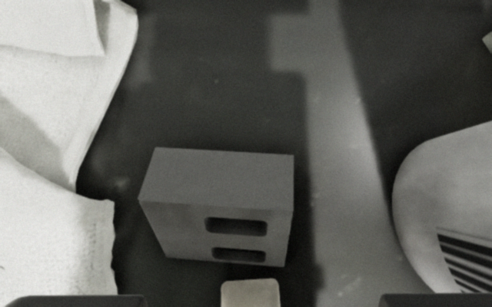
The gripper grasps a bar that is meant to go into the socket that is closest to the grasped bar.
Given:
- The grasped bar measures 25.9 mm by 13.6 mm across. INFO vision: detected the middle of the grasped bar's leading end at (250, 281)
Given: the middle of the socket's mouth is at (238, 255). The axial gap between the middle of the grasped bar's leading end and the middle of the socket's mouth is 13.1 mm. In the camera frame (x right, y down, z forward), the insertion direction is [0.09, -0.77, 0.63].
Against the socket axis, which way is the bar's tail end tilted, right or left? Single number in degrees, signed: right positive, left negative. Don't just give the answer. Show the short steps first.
Leading end at (250, 281)
10 mm back along its center line: (251, 304)
If it were straight, that would be at (248, 304)
The difference has a component of 3.4 px right
At about 2.27 px/mm, that's 3.4 / 2.27 = 1.5 mm
Its tail end leans asin(1.5 / 10) = 9° that way, so its leading end points left
Answer: 9

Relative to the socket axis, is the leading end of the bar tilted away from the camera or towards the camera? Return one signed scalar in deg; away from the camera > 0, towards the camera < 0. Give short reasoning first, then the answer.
If it were straight, the bar would be seen about 71° from end-on
It's seen about 80° from end-on
Its tail end leans 80 - 71 = 9° away from the camera, so its leading end points towards the camera
Answer: -9

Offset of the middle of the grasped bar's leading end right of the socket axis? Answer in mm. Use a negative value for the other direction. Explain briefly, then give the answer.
Leading end at (250, 281), socket at (238, 255)
Gap along the axis ≈ 13.1 mm
Pushed straight in, it lands at (252, 253)
Its miss has a component of 13.6 px right
Scale that way ≈ 2.06 px/mm
Offset = 13.6 / 2.06 = 6.6 mm
Answer: 6.6

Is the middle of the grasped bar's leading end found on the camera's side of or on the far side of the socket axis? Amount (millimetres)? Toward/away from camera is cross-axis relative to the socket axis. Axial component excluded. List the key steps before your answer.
Leading end at (250, 281), socket at (238, 255)
Gap along the axis ≈ 13.1 mm
Pushed straight in, it lands at (252, 253)
Its miss has a component of 2.8 px towards the camera
Scale that way ≈ 0.84 px/mm
Offset = 2.8 / 0.84 = 3.3 mm
Answer: camera's side, 3.3 mm

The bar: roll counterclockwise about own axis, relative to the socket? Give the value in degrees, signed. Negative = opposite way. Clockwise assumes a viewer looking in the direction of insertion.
5

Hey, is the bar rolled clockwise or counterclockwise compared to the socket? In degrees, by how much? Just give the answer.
counterclockwise, 5°

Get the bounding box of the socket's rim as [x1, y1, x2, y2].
[210, 246, 266, 263]

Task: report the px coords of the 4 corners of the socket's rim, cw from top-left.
(210, 246), (266, 251), (265, 263), (213, 258)

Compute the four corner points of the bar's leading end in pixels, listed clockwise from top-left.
(221, 280), (276, 276), (277, 281), (225, 285)

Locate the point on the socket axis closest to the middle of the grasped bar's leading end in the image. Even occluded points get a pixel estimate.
(235, 282)
